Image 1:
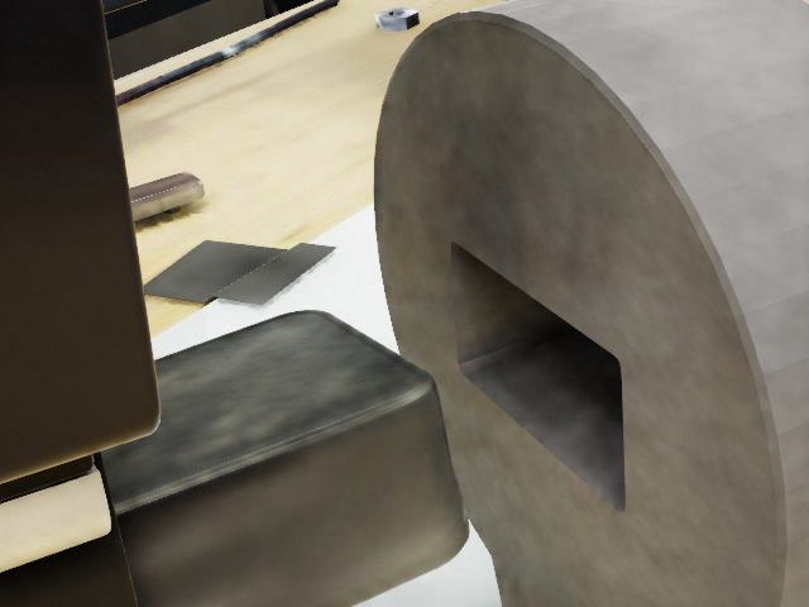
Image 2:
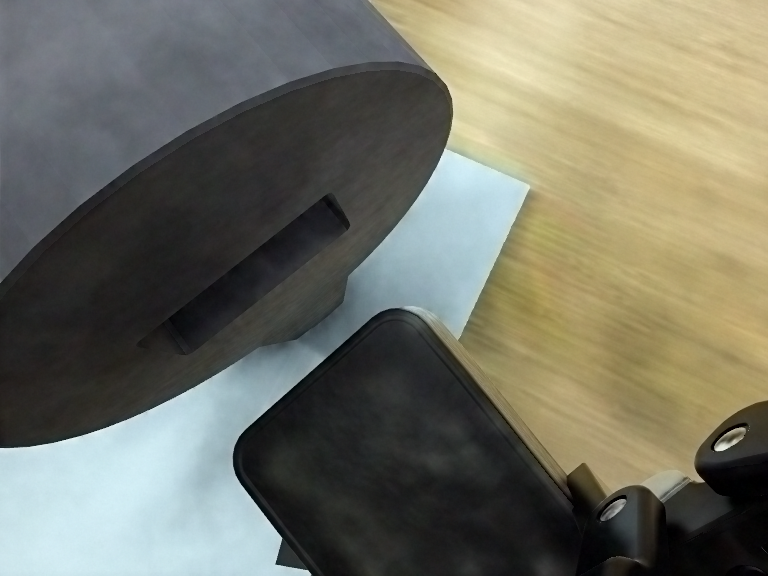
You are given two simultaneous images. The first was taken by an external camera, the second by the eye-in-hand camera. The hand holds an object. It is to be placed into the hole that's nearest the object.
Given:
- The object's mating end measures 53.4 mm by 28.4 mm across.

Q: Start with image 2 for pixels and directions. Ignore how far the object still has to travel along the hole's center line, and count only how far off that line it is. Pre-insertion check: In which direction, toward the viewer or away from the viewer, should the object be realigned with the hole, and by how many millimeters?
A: Away from the viewer, 2 mm
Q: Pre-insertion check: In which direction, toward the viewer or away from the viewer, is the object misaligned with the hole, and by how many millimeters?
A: Toward the viewer, 2 mm
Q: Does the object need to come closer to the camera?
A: No.
